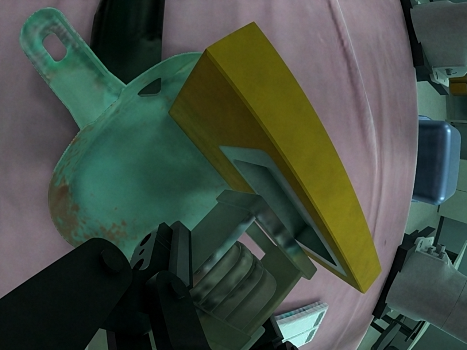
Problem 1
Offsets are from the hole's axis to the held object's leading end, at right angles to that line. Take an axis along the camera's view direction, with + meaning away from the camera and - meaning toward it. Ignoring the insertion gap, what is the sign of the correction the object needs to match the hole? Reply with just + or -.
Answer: -
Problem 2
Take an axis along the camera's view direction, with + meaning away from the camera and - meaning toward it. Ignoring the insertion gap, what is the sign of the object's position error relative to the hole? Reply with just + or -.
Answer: +
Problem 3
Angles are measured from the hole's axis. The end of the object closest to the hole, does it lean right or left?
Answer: It leans left.
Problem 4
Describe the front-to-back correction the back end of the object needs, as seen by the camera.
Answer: Leaning away from the camera
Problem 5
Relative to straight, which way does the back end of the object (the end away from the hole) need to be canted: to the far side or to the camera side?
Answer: Far side
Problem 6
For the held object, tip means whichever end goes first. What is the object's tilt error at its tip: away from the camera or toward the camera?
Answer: The tip is off by 9° away from the camera.
